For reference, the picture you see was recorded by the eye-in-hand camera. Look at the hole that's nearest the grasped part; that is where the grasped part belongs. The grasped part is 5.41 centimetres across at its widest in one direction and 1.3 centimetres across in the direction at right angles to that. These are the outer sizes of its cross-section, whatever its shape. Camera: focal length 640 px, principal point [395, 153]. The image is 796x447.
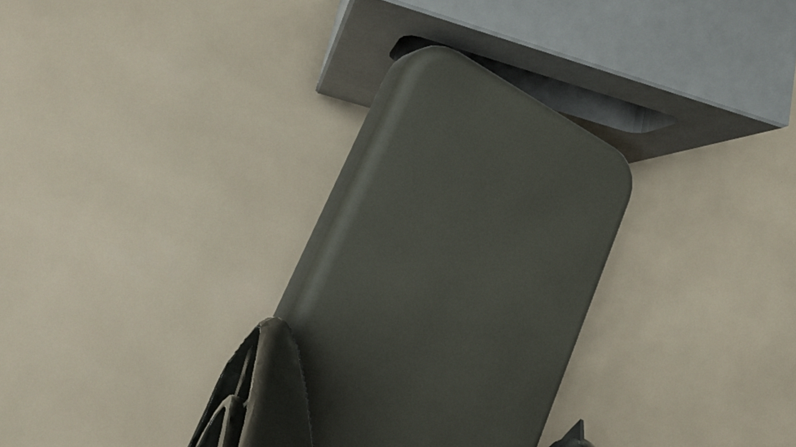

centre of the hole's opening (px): [532, 88]
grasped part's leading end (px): [526, 102]
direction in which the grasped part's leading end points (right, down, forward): [0.41, -0.90, 0.18]
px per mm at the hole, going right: 5.1
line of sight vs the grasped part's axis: 71°
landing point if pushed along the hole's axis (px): [530, 84]
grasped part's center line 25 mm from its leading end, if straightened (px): [501, 228]
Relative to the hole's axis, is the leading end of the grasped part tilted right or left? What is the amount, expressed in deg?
11° right
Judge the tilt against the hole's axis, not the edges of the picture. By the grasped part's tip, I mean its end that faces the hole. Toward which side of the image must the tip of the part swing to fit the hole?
Left
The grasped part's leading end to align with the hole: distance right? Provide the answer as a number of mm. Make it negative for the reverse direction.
0.5
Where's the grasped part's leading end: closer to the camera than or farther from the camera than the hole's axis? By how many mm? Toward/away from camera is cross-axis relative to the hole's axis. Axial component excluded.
2.4 mm closer
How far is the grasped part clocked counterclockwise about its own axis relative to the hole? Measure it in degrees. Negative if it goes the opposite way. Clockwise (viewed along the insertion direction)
-11
